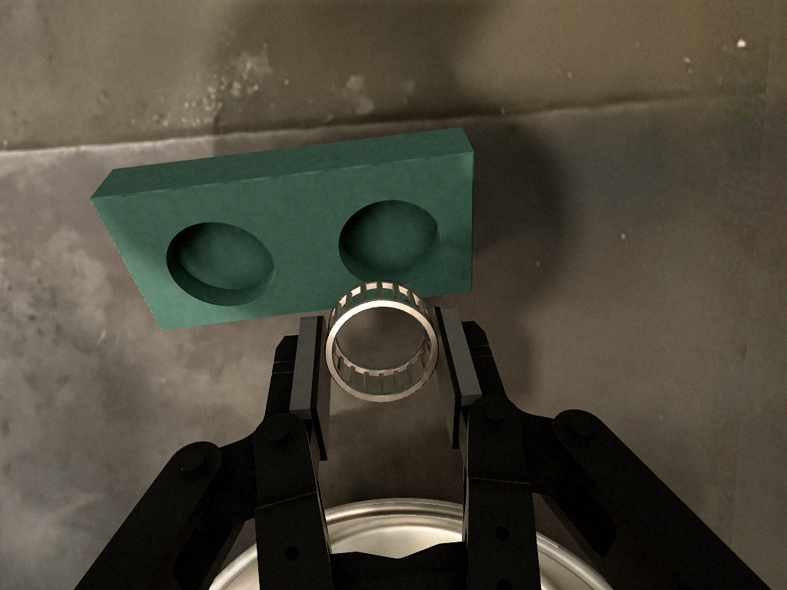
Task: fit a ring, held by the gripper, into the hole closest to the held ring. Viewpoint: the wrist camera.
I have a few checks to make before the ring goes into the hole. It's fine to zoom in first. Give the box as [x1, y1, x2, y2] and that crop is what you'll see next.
[250, 170, 500, 420]
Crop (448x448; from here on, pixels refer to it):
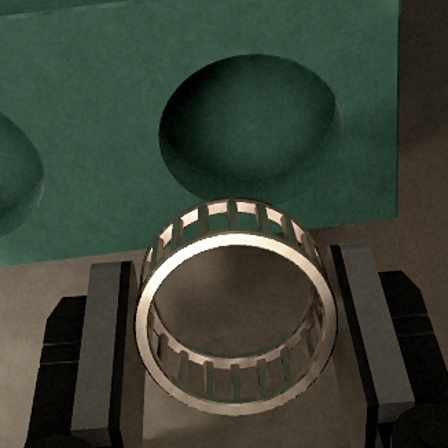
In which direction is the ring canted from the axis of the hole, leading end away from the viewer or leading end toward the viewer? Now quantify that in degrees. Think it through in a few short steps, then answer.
If it were straight, the ring would be seen about 43° from end-on
It's seen about 24° from end-on
Its tail end leans 43 - 24 = 19° toward the viewer, so its leading end points away from the viewer
Final answer: away, 19 deg
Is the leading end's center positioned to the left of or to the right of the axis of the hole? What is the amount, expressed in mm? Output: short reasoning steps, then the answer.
Leading end at (232, 283), hole at (251, 136)
Gap along the axis ≈ 36.0 mm
Pushed straight in, it lands at (222, 167)
Its miss has a component of 32.5 px to the left
Scale that way ≈ 4.77 px/mm
Offset = 32.5 / 4.77 = 6.8 mm
Final answer: left, 6.8 mm
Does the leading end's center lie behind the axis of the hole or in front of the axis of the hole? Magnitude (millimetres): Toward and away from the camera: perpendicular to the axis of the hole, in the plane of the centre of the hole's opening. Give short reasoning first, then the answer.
Leading end at (232, 283), hole at (251, 136)
Gap along the axis ≈ 36.0 mm
Pushed straight in, it lands at (222, 167)
Its miss has a component of 26.9 px away from the viewer
Scale that way ≈ 3.92 px/mm
Offset = 26.9 / 3.92 = 6.9 mm
Final answer: behind, 6.9 mm
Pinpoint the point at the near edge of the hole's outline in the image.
(243, 54)
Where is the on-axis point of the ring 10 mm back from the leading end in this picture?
(234, 306)
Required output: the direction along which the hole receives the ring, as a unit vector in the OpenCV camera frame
[-0.08, -0.63, 0.77]
